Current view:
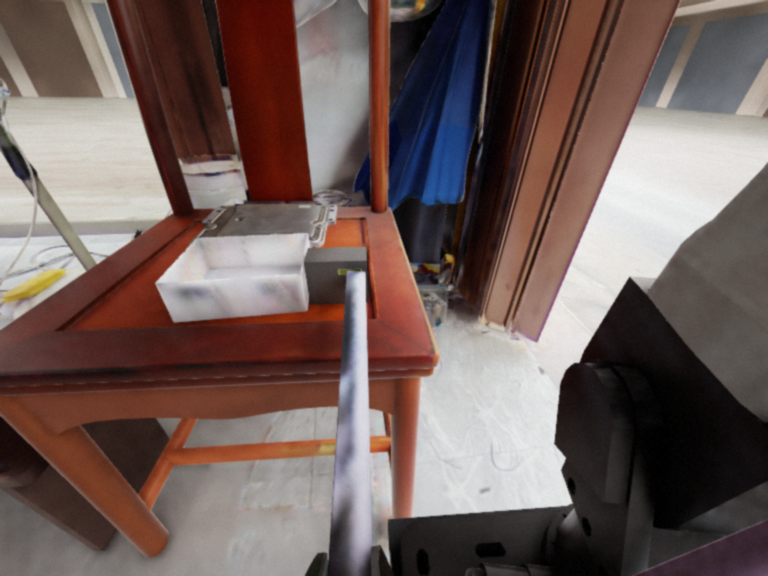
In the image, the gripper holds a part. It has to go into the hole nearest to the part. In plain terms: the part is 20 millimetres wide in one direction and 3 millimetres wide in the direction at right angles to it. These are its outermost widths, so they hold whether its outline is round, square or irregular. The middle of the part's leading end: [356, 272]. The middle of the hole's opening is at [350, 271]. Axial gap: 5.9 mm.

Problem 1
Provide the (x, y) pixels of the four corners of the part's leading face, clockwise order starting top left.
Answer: [346, 270], [365, 271], [365, 274], [346, 272]

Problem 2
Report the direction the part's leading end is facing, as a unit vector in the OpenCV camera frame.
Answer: [-0.06, -0.59, 0.81]

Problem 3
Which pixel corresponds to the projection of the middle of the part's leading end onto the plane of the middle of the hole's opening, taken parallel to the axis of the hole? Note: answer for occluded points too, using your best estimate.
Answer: [356, 269]

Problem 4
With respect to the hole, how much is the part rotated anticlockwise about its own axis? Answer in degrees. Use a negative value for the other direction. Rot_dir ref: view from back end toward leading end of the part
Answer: -6

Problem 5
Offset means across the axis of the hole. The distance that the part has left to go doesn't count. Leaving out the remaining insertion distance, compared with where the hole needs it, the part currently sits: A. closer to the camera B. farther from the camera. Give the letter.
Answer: A

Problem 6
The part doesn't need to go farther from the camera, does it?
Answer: Yes, it does.

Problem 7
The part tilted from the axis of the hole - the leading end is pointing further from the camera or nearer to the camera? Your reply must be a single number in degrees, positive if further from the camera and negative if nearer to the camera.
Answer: -2

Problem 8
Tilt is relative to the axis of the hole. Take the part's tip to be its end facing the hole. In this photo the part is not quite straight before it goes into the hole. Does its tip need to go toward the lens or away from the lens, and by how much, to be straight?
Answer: Away from the lens, 2°
